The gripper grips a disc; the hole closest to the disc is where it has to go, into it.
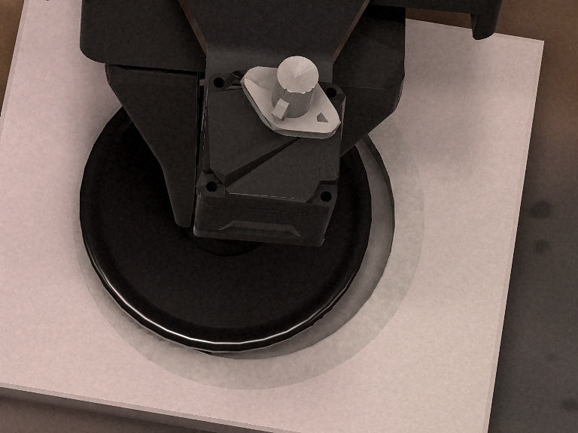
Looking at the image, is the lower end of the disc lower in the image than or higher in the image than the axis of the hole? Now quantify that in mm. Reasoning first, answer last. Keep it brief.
Bottom at (225, 209), hole at (248, 215)
Gap along the axis ≈ 3.4 mm
Pushed straight in, it lands at (226, 212)
Its miss has a component of 2.9 px toward the top of the picture
Scale that way ≈ 3.71 px/mm
Offset = 2.9 / 3.71 = 0.8 mm
Answer: higher, 0.8 mm

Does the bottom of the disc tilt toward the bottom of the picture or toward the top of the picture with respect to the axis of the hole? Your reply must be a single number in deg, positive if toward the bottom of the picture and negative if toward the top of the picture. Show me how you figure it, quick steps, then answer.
Bottom at (225, 209)
10 mm back along its center line: (228, 200)
If it were straight, that would be at (225, 200)
The difference has a component of 0.1 px toward the top of the picture
At about 3.8 px/mm, that's 0.1 / 3.8 = 0.0 mm
Its top leans asin(0.0 / 10) = 0° that way
Answer: 0

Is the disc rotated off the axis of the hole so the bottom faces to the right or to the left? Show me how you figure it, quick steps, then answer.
Bottom at (225, 209)
10 mm back along its center line: (228, 200)
If it were straight, that would be at (225, 200)
The difference has a component of 3.5 px to the right
At about 3.91 px/mm, that's 3.5 / 3.91 = 0.9 mm
Its top leans asin(0.9 / 10) = 5° that way, so its bottom points to the left
Answer: left

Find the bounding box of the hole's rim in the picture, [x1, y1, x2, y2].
[102, 75, 394, 359]

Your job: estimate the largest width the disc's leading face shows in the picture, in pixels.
292 px

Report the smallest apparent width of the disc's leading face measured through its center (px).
280 px

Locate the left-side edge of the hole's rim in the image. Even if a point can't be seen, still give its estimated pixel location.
(102, 214)

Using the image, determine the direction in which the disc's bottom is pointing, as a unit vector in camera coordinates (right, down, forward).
[-0.10, 0.23, 0.97]

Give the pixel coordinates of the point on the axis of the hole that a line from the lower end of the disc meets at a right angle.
(248, 212)

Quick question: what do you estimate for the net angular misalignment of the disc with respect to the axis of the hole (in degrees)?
5°
